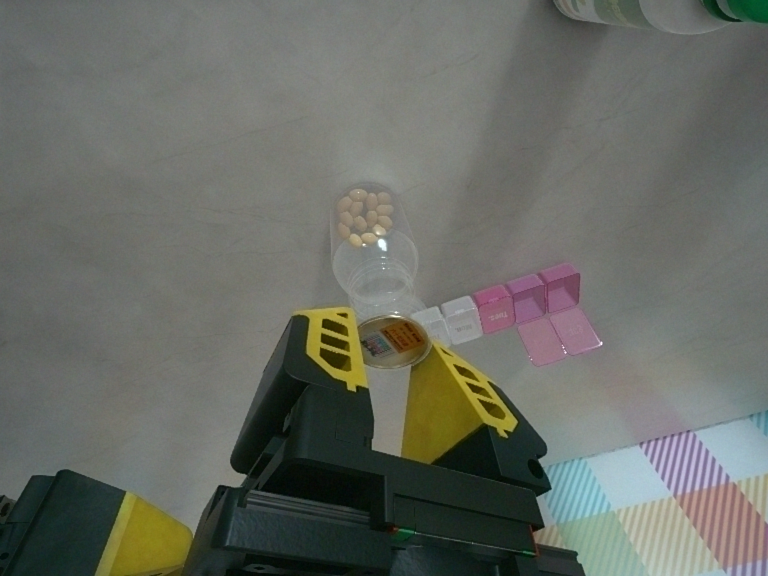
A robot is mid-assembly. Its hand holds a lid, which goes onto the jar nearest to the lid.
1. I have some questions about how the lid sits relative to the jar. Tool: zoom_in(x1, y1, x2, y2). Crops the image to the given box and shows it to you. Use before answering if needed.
zoom_in(310, 230, 440, 360)
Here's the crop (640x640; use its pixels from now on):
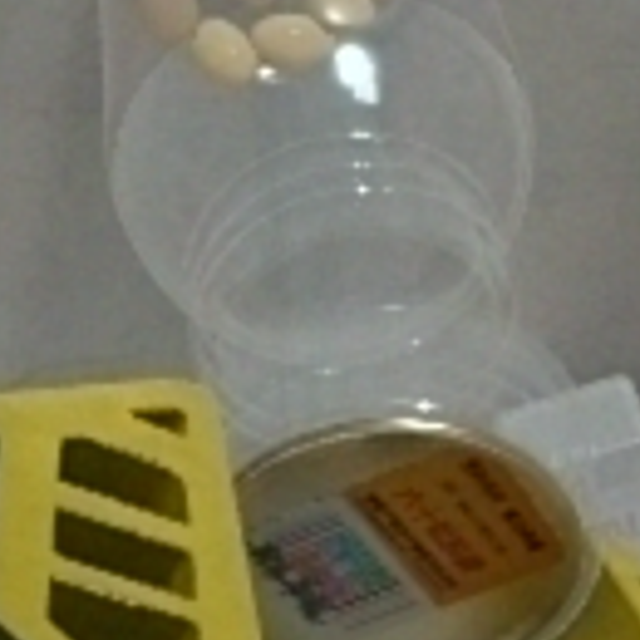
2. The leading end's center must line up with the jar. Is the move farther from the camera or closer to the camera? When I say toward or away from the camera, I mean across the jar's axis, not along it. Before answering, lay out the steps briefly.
Leading end at [383, 446], jar at [361, 349]
Gap along the axis ≈ 15.8 mm
Pushed straight on, it lands at [361, 338]
Its miss has a component of 11.6 px closer to the camera
Scale that way ≈ 7.17 px/mm
Offset = 11.6 / 7.17 = 1.6 mm
=> farther
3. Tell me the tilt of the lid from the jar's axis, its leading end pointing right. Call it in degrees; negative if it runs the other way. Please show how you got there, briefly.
Leading end at [383, 446]
10 mm back along its center line: [387, 523]
If it were straight, that would be at [399, 523]
The difference has a component of 11.2 px left
At about 10.92 px/mm, that's 11.2 / 10.92 = 1.0 mm
Its tail end leans asin(1.0 / 10) = 6° that way, so its leading end points right
=> 6
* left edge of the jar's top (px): [202, 381]
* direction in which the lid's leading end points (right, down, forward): [-0.03, -0.64, 0.77]
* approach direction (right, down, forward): [-0.13, -0.64, 0.76]
